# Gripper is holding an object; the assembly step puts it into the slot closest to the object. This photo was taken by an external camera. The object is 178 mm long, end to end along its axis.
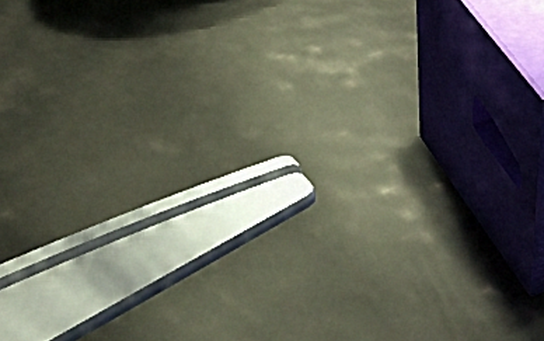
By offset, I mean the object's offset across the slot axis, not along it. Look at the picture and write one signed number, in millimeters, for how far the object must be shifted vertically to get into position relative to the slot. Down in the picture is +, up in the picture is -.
+4.0 mm
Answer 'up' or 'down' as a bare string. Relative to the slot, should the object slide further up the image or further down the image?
down
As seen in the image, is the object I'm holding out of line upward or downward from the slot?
upward
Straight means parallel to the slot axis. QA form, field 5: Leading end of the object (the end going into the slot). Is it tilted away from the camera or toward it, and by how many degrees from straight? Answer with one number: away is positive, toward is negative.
6°
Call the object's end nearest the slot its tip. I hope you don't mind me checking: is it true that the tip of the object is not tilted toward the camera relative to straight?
Yes
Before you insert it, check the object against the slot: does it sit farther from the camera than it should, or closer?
Farther
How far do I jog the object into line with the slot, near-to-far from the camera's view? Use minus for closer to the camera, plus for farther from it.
-1.6 mm
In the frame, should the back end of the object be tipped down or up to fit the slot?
up
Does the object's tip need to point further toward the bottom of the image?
Yes
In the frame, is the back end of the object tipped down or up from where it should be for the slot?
down
